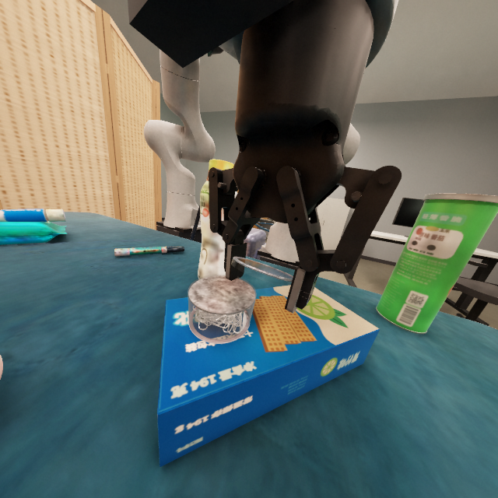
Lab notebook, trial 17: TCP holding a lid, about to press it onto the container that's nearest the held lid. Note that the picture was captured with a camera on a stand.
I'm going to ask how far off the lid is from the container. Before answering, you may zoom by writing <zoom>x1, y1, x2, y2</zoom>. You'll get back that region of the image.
<zoom>180, 180, 390, 390</zoom>
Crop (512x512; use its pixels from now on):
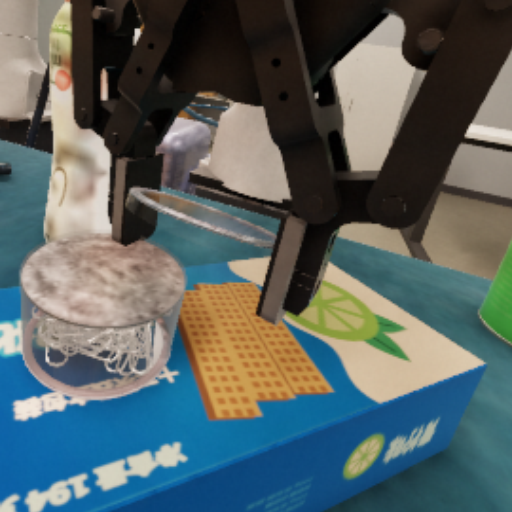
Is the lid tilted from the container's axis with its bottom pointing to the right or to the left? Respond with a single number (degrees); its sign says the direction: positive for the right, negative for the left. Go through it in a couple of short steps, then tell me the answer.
Bottom at (202, 229)
10 mm back along its center line: (211, 204)
If it were straight, that would be at (206, 205)
The difference has a component of 4.9 px to the right
At about 2.71 px/mm, that's 4.9 / 2.71 = 1.8 mm
Its upper end leans asin(1.8 / 10) = 10° that way, so its bottom points to the left
So: -10
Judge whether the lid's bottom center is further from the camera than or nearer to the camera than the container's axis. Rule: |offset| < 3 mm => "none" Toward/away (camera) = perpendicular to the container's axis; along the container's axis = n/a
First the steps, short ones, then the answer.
Bottom at (202, 229), container at (106, 270)
Gap along the axis ≈ 16.8 mm
Pushed straight on, it lands at (194, 268)
Its miss has a component of 14.9 px further from the camera
Scale that way ≈ 1.47 px/mm
Offset = 14.9 / 1.47 = 10.1 mm
So: further
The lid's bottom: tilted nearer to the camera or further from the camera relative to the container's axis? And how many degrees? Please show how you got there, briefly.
If it were straight, the lid would be seen about 65° from end-on
It's seen about 81° from end-on
Its upper end leans 81 - 65 = 16° further from the camera, so its bottom points nearer to the camera
So: nearer, 16°
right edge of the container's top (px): (187, 282)
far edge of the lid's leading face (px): (193, 216)
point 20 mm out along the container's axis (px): (111, 220)
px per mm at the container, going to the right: 2.8
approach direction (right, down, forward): [-0.14, 0.95, 0.29]
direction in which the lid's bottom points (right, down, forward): [-0.33, 0.95, 0.03]
